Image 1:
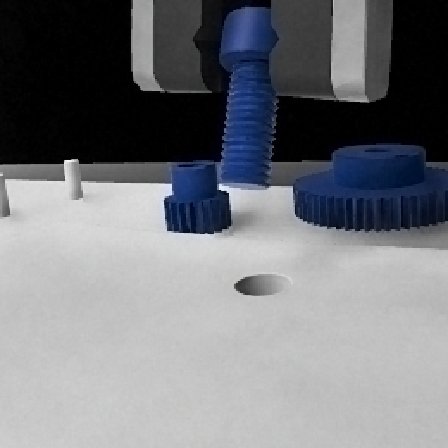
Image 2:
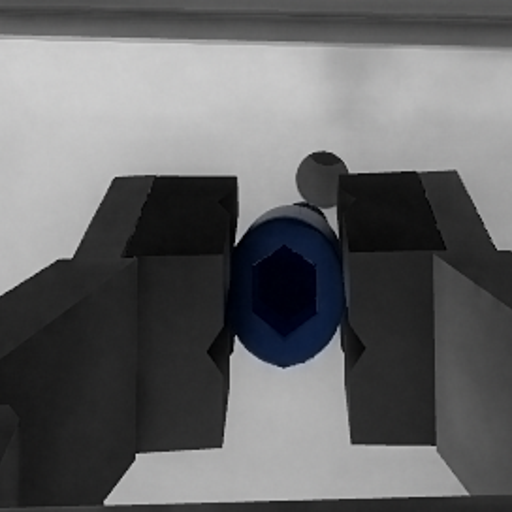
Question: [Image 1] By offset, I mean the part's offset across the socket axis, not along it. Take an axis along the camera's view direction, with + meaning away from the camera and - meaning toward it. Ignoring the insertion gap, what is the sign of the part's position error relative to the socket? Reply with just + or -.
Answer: +
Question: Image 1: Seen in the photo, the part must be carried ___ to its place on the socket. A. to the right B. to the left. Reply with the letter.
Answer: A
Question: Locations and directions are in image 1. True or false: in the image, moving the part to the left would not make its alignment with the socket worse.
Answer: False
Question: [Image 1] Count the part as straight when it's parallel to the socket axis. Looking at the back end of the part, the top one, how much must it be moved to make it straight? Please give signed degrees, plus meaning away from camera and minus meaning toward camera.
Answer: -18°
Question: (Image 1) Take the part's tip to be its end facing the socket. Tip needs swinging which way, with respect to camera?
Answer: Away from the camera.
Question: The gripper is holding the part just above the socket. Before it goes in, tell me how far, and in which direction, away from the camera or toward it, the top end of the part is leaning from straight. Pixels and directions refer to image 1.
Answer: 18 degrees, away from the camera
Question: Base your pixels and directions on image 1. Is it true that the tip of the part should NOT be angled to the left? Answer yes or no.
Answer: yes
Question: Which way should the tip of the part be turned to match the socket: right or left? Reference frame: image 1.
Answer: Right
